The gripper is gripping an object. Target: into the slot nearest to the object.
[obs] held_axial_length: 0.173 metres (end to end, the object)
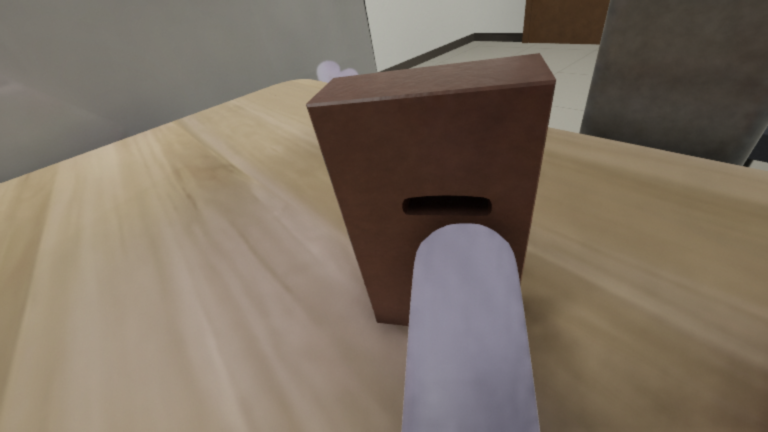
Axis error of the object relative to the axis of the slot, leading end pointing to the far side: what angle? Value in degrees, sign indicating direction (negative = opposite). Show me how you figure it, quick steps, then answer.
If it were straight, the object would be seen about 42° from end-on
It's seen about 47° from end-on
Its tail end leans 47 - 42 = 5° to the far side, so its leading end points to the near side
Answer: -5
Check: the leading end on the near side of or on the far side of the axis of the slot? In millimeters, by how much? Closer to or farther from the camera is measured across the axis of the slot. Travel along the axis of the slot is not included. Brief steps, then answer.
Leading end at (465, 225), slot at (445, 205)
Gap along the axis ≈ 13.4 mm
Pushed straight in, it lands at (466, 190)
Its miss has a component of 16.4 px to the near side
Scale that way ≈ 3.1 px/mm
Offset = 16.4 / 3.1 = 5.3 mm
Answer: 5.3 mm to the near side
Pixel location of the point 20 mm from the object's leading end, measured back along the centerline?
(464, 308)
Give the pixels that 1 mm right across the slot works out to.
3.8
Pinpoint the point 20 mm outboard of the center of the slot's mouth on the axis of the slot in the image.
(439, 262)
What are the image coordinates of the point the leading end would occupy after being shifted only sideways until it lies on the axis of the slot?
(441, 241)
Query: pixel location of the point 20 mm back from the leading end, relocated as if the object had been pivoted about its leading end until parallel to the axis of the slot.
(463, 303)
